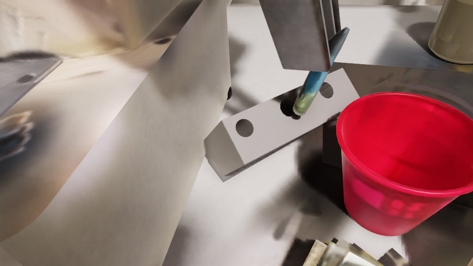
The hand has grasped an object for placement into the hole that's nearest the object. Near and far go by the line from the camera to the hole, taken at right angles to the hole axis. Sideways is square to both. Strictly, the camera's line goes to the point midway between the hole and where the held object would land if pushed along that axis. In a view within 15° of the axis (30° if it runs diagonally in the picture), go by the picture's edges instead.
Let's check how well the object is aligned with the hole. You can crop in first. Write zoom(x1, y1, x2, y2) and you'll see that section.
zoom(270, 60, 370, 160)
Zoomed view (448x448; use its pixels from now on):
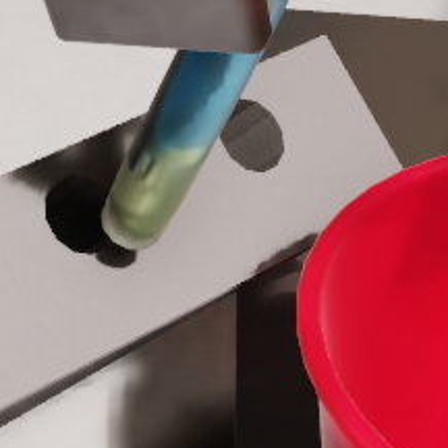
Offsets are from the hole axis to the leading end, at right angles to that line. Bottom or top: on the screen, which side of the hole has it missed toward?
bottom
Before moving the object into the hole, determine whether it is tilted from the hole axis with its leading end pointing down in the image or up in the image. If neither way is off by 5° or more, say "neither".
down
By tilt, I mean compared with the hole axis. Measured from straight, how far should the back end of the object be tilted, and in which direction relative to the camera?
2°, away from the camera
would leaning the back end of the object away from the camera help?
yes
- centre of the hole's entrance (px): (81, 214)
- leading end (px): (131, 223)
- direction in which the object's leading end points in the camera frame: [-0.11, 0.48, 0.87]
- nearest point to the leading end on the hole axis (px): (108, 194)
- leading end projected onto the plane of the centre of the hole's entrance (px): (102, 242)
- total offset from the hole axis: 5.4 mm
